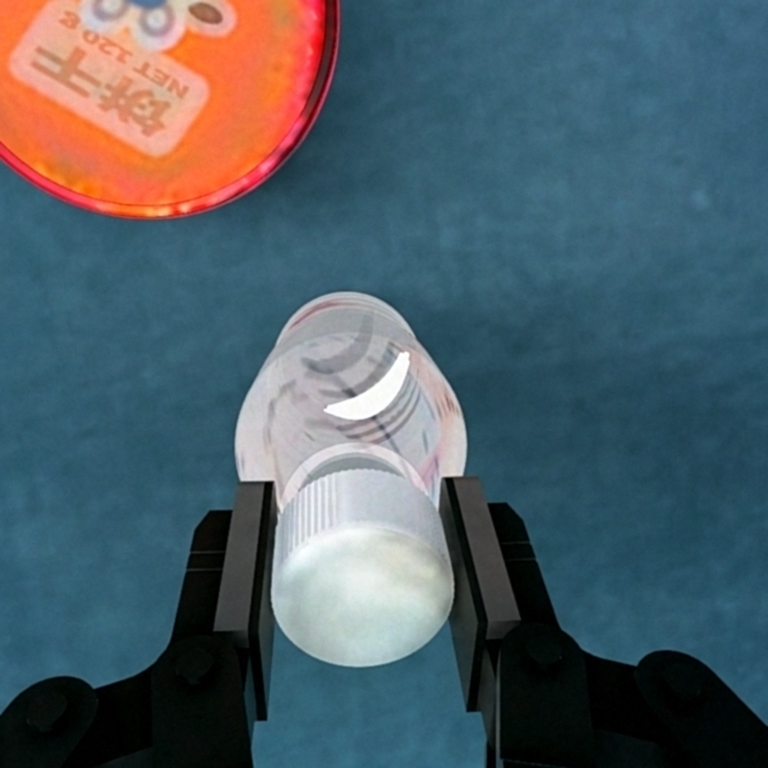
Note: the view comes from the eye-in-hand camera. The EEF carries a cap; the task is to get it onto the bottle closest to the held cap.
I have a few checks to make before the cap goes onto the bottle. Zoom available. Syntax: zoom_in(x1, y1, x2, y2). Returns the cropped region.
zoom_in(180, 410, 460, 690)
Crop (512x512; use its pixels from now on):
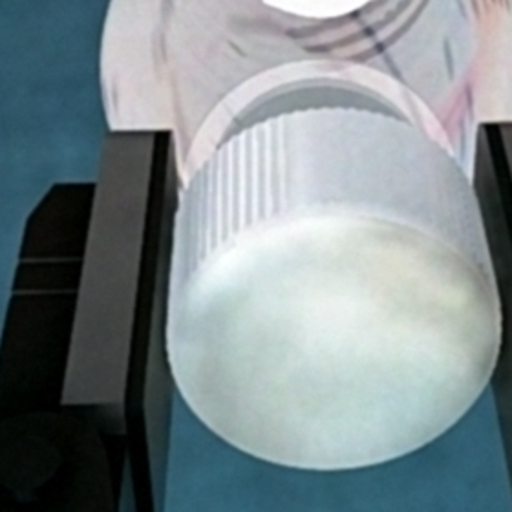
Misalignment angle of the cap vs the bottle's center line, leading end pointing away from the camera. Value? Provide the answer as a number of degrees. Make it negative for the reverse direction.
-14
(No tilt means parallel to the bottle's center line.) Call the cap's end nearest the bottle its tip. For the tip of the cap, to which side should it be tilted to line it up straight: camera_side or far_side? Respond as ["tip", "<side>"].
["tip", "far_side"]
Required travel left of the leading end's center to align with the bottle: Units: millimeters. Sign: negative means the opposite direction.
0.5
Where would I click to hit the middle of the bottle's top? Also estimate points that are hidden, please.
(321,194)
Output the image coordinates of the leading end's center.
(328,236)
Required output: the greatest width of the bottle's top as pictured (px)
280
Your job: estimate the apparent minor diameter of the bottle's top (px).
261
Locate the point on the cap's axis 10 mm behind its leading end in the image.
(332,297)
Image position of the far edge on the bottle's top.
(328,323)
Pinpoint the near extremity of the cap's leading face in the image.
(320,105)
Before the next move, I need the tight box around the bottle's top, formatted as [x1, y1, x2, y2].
[182, 61, 458, 322]
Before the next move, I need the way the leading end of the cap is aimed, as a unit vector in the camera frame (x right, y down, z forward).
[-0.07, -0.43, 0.90]
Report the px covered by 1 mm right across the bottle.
8.7
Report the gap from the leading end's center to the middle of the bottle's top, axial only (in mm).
12.6
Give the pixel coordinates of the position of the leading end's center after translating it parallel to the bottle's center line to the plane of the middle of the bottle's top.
(325,193)
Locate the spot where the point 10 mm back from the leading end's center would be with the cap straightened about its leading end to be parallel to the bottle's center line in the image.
(330,276)
